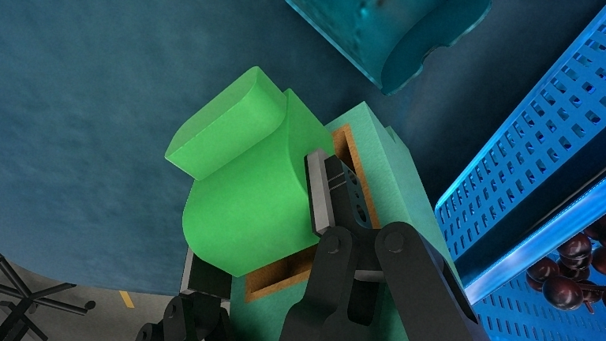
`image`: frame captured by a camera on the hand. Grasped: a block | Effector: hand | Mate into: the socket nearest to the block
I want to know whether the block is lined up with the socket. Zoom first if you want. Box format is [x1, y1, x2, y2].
[180, 31, 490, 341]
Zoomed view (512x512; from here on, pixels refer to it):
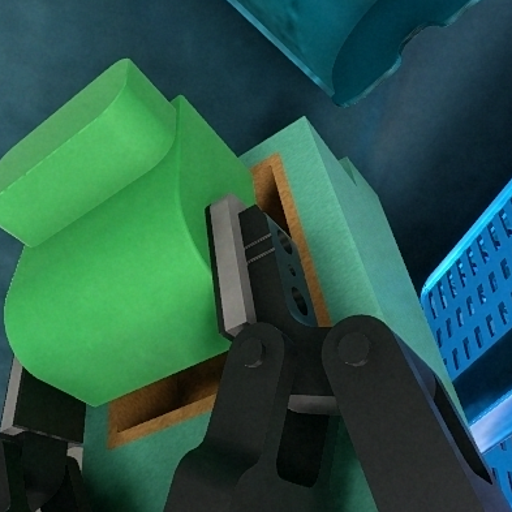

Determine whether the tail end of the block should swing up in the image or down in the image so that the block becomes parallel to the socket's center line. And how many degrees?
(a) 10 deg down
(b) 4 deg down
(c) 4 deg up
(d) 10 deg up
b

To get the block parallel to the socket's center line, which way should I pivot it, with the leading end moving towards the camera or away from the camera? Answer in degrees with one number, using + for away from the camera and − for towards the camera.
+5

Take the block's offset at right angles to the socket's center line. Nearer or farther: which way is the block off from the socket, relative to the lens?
Farther

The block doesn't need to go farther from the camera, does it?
No, it doesn't.
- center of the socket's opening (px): [198, 290]
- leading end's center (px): [177, 283]
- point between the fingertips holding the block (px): [140, 275]
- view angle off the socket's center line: 47 deg
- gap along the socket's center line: 4.3 mm
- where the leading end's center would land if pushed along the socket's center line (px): [186, 288]
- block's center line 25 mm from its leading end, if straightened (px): [122, 245]
